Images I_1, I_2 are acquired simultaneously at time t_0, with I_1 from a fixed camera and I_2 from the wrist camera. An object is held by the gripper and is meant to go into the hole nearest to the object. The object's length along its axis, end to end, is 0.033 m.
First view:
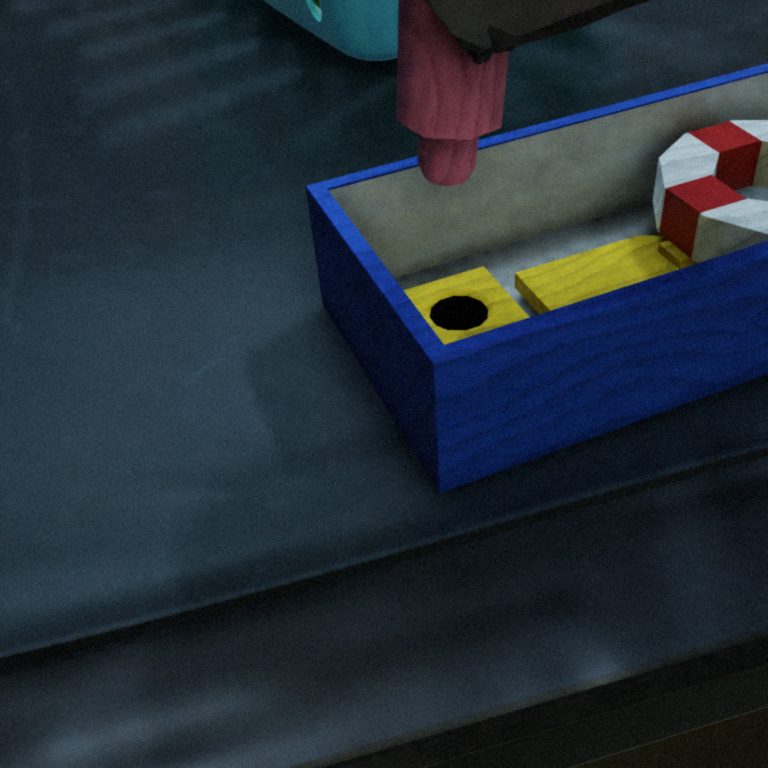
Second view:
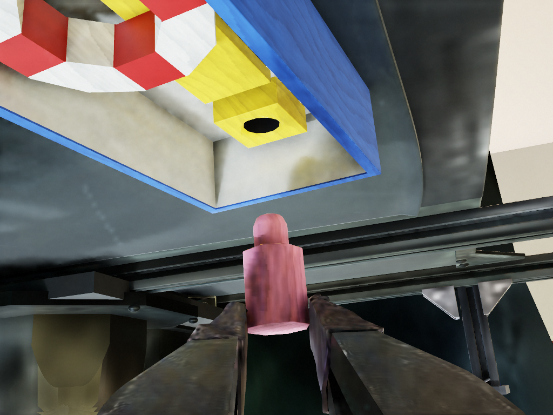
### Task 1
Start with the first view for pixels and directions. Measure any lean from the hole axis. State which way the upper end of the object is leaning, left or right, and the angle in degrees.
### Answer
Right, 5 degrees
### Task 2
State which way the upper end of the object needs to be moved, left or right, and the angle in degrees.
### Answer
Left, 5 degrees
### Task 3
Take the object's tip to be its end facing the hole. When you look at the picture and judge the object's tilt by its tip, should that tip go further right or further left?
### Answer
The tip should go further right.
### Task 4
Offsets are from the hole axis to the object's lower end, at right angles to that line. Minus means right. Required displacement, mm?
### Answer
-2 mm
